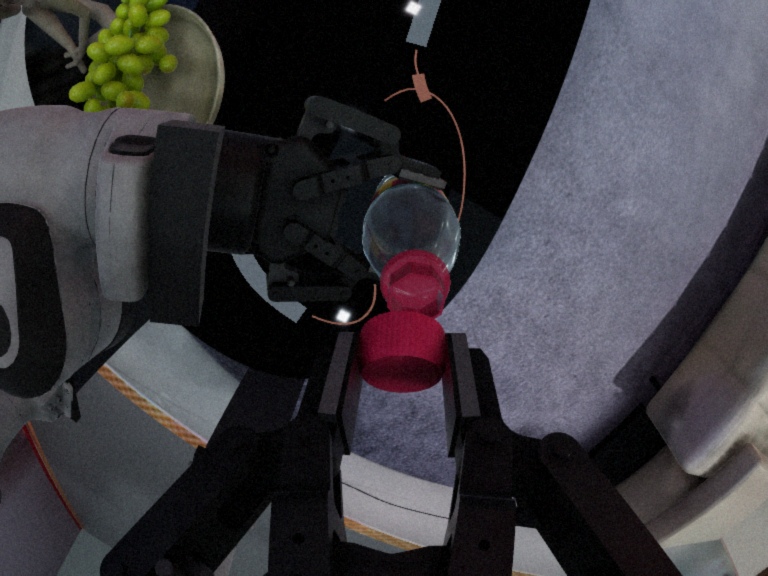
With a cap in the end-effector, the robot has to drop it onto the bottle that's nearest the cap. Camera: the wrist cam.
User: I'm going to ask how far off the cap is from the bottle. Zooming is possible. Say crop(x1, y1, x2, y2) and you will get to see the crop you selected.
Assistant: crop(310, 260, 460, 410)
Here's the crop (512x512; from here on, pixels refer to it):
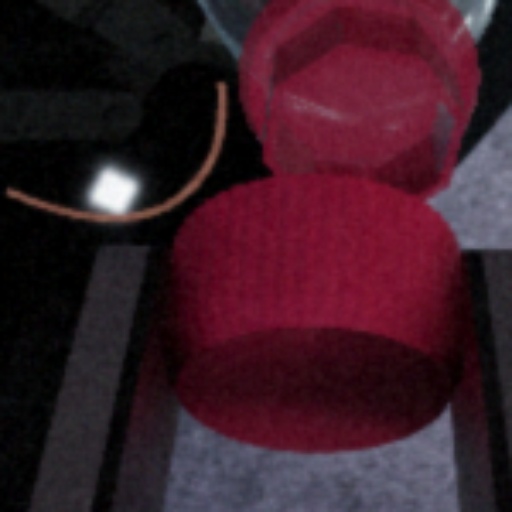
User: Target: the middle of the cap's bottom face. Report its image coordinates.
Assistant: [316, 261]
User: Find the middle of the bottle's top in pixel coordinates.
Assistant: [362, 139]
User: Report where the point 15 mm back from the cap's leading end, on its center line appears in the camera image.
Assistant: [313, 387]
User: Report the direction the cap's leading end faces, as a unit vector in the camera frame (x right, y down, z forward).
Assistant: [0.05, -0.75, 0.66]
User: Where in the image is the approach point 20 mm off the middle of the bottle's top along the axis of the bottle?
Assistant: [367, 228]
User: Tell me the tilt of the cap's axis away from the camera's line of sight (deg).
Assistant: 56°
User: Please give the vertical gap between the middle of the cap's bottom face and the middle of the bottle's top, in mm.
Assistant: 21.4 mm
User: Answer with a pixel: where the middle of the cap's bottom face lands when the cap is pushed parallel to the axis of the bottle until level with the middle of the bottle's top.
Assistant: [317, 163]
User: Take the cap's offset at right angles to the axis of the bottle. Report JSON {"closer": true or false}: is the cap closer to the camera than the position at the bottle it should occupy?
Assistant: {"closer": false}
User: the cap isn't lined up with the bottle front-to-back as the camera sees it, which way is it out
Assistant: back, away from the camera
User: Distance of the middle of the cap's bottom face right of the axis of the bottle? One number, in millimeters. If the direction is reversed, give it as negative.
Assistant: -5.5
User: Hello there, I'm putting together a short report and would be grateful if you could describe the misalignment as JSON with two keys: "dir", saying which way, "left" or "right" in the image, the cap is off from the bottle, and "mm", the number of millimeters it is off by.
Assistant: {"dir": "left", "mm": 5.5}
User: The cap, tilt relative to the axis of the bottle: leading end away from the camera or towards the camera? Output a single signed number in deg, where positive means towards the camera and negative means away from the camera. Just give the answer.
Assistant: 22
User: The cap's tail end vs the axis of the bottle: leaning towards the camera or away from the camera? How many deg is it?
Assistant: away, 22°
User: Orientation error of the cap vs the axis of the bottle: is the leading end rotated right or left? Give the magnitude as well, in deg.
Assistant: right, 1°
